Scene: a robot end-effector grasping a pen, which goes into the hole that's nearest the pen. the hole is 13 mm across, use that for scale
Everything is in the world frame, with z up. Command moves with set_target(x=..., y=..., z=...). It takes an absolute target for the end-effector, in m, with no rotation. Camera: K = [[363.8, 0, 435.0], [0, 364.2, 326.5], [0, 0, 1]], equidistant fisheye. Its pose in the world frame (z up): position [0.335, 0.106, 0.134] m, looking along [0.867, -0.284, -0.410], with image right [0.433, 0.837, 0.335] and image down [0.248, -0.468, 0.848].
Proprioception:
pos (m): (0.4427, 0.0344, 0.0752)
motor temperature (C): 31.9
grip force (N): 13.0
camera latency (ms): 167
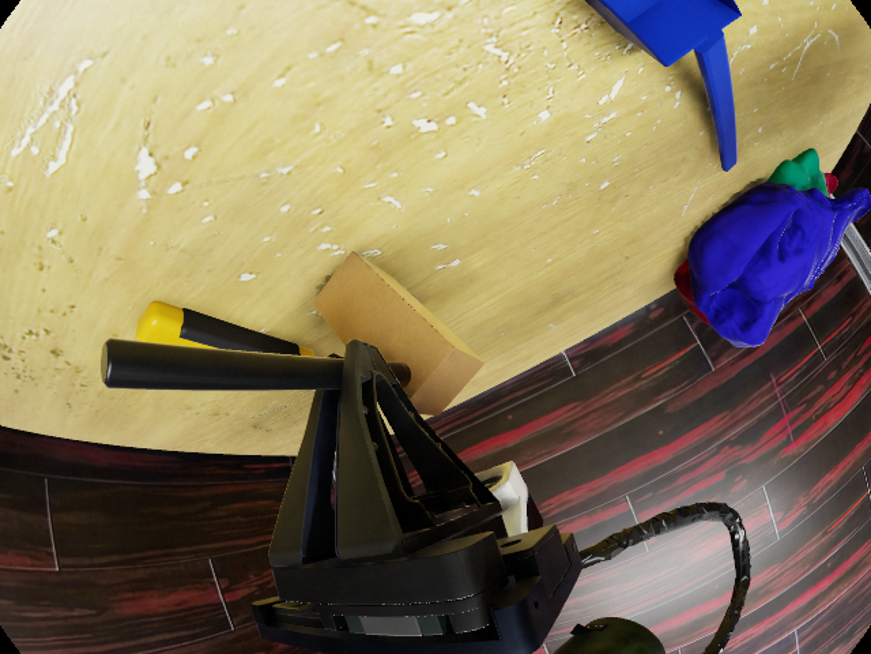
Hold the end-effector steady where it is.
set_target(x=0.4427, y=0.0344, z=0.0752)
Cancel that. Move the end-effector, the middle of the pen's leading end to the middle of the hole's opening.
set_target(x=0.4463, y=0.0335, z=0.0751)
